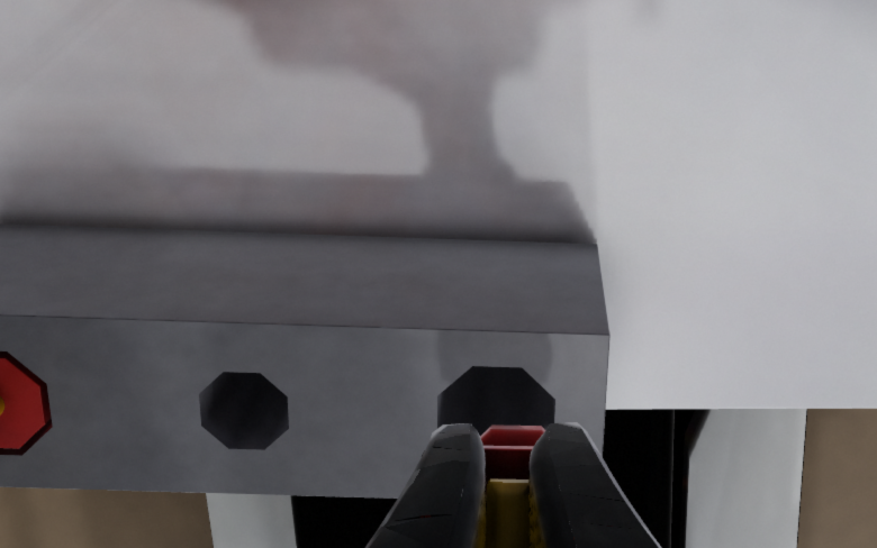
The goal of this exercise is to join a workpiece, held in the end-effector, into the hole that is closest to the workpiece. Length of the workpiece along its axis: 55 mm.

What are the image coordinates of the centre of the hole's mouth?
(496, 419)
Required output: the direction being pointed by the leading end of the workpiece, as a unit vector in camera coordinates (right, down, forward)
[-0.02, 0.16, 0.99]
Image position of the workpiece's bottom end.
(515, 485)
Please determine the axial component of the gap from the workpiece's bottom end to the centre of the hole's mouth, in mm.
24.1
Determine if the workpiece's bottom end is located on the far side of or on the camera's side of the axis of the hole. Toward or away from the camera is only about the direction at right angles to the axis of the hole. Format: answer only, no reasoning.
camera's side
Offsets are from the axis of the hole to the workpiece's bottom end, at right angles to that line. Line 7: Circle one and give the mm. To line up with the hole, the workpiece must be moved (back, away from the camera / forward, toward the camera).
Back, away from the camera, 2.8 mm
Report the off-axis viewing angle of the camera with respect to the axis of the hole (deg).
31.5
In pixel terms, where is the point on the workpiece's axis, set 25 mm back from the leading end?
(512, 510)
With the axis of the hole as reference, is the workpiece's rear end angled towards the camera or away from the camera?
towards
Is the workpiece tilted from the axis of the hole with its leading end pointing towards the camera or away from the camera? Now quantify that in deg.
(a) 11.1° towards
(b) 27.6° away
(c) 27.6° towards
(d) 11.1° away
b
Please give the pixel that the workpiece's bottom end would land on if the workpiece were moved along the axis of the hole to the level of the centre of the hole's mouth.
(518, 407)
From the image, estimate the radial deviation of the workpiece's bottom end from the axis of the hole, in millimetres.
4.9
